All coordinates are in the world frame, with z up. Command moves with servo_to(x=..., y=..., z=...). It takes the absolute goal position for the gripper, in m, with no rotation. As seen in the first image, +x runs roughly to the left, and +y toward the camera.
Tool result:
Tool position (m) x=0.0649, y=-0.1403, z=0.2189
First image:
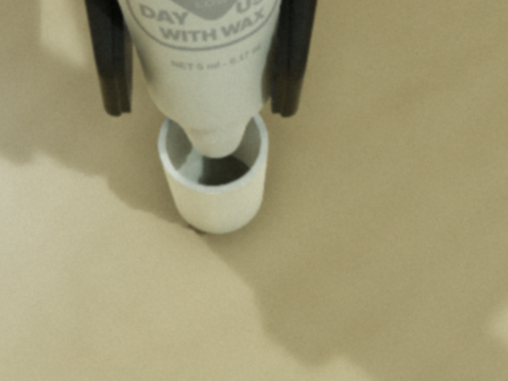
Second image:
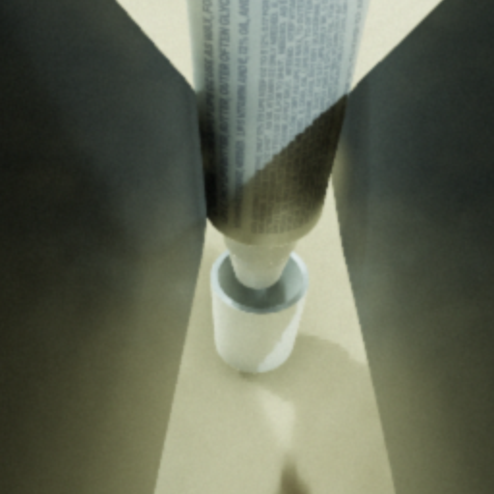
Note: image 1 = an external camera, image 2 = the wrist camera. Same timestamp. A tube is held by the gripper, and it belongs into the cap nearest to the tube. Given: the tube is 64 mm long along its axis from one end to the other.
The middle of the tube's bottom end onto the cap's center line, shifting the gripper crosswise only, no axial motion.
servo_to(x=0.0654, y=-0.1401, z=0.2189)
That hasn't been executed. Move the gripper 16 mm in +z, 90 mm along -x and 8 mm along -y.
servo_to(x=-0.0251, y=-0.1483, z=0.2349)
